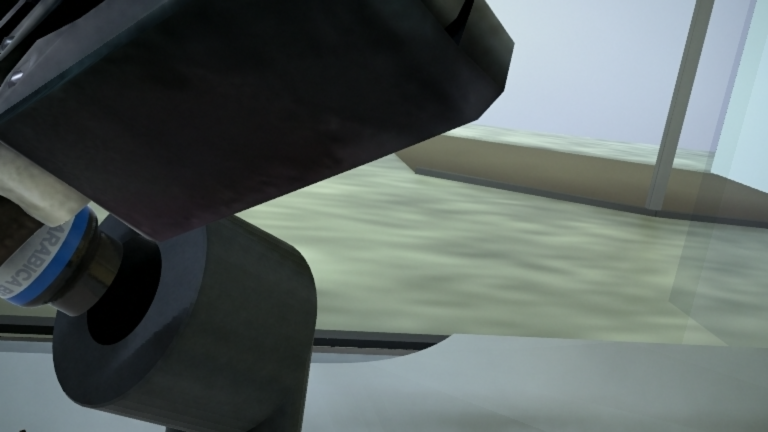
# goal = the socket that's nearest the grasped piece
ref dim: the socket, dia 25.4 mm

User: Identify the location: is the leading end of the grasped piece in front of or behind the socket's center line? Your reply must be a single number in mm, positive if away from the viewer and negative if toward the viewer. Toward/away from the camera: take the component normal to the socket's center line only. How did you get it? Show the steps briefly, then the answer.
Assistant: Leading end at (94, 277), socket at (123, 288)
Gap along the axis ≈ 8.5 mm
Pushed straight in, it lands at (127, 290)
Its miss has a component of 4.6 px toward the viewer
Scale that way ≈ 2.42 px/mm
Offset = 4.6 / 2.42 = 1.9 mm
Answer: -1.9

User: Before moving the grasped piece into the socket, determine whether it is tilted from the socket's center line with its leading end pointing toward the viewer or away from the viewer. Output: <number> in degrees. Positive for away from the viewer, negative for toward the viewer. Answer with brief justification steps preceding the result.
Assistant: Leading end at (94, 277)
10 mm back along its center line: (52, 253)
If it were straight, that would be at (51, 261)
The difference has a component of 2.4 px away from the viewer
At about 2.28 px/mm, that's 2.4 / 2.28 = 1.1 mm
Its tail end leans asin(1.1 / 10) = 6° that way, so its leading end points toward the viewer
Answer: -6

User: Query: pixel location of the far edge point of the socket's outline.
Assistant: (96, 278)

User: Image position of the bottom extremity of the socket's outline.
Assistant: (98, 343)

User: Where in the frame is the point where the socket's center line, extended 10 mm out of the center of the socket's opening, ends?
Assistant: (83, 273)

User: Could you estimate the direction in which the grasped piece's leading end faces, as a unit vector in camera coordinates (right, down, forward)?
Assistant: [0.61, 0.53, 0.59]
